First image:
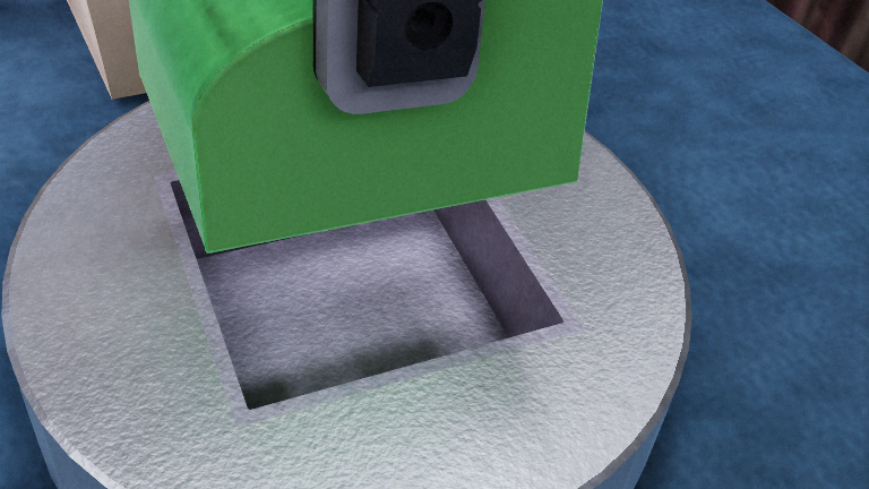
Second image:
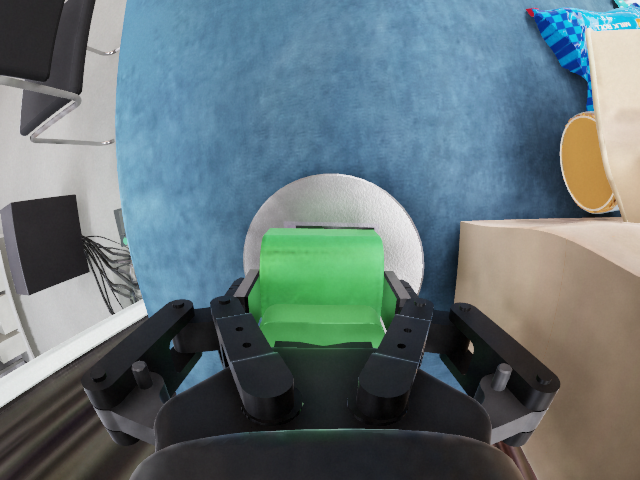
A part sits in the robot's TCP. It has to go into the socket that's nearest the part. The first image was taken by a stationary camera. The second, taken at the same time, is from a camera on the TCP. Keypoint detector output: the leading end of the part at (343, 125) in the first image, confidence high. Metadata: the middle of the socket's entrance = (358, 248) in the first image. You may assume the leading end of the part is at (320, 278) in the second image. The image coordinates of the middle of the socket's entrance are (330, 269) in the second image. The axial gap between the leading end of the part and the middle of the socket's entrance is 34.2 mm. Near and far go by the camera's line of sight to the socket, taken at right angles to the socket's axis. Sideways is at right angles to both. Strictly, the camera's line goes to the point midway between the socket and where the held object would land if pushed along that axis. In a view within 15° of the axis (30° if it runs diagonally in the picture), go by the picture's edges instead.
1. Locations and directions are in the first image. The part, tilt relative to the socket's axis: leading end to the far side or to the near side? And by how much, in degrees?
near side, 9 degrees
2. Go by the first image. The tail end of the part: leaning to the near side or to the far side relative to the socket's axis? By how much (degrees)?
far side, 9 degrees
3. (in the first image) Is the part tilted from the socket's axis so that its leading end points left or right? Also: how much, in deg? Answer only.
right, 2 degrees
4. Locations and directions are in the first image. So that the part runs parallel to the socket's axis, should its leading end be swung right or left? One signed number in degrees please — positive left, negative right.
2
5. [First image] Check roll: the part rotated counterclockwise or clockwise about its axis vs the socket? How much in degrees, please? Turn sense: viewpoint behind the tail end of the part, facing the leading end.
clockwise, 1 degree
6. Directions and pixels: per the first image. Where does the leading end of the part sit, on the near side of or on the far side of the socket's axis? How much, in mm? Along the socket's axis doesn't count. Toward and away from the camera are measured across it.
near side, 2.7 mm
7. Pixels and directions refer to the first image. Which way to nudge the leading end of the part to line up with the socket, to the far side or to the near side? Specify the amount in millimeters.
far side, 2.7 mm
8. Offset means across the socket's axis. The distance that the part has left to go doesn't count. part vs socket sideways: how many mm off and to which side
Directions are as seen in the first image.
3.5 mm, left
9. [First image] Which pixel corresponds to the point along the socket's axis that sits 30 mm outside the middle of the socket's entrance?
(362, 135)
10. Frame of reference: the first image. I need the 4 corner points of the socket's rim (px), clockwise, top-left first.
(169, 181), (439, 128), (564, 322), (248, 410)
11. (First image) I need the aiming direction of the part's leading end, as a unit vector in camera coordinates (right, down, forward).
[-0.04, 0.81, 0.58]
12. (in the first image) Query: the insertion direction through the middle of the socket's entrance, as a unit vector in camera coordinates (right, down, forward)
[-0.08, 0.71, 0.70]
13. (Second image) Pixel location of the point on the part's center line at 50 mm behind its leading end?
(321, 315)
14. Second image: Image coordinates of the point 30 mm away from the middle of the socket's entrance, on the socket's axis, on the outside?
(324, 282)
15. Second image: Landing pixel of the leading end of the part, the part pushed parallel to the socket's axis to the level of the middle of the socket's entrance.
(328, 263)
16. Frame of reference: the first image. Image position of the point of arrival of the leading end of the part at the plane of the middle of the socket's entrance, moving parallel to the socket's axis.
(340, 257)
